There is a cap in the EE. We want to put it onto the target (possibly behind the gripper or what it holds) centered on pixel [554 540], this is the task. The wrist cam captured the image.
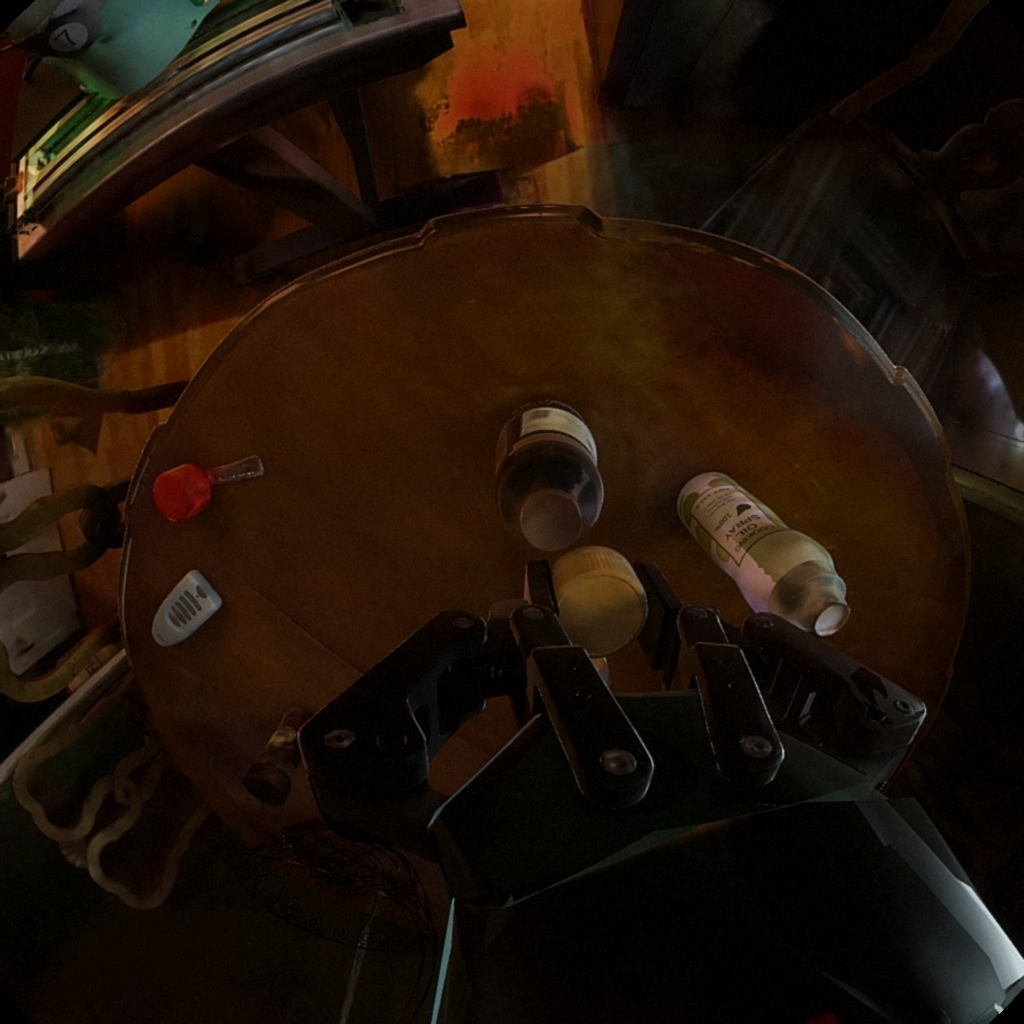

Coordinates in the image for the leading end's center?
[590, 590]
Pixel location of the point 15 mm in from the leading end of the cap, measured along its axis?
[597, 610]
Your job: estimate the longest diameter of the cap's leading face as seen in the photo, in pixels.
95
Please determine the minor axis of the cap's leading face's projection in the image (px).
84
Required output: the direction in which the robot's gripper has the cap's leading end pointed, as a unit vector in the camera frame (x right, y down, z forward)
[0.00, -0.27, 0.96]
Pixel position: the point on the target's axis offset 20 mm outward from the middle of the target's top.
[556, 561]
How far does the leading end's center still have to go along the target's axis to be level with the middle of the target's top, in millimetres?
23.7 mm
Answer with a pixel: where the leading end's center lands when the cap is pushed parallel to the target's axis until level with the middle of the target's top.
[583, 562]
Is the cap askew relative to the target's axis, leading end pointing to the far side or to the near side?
far side
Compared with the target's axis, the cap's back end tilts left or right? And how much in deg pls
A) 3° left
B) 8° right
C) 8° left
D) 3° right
D
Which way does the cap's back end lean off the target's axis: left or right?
right
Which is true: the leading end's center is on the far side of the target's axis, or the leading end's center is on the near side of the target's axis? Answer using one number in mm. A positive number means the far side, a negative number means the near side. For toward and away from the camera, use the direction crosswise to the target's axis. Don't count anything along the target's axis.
11.6
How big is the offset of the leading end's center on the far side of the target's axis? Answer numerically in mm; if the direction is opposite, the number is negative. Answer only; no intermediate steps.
11.6
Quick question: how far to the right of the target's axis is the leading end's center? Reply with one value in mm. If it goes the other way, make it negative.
9.9
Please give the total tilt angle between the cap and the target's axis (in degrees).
4
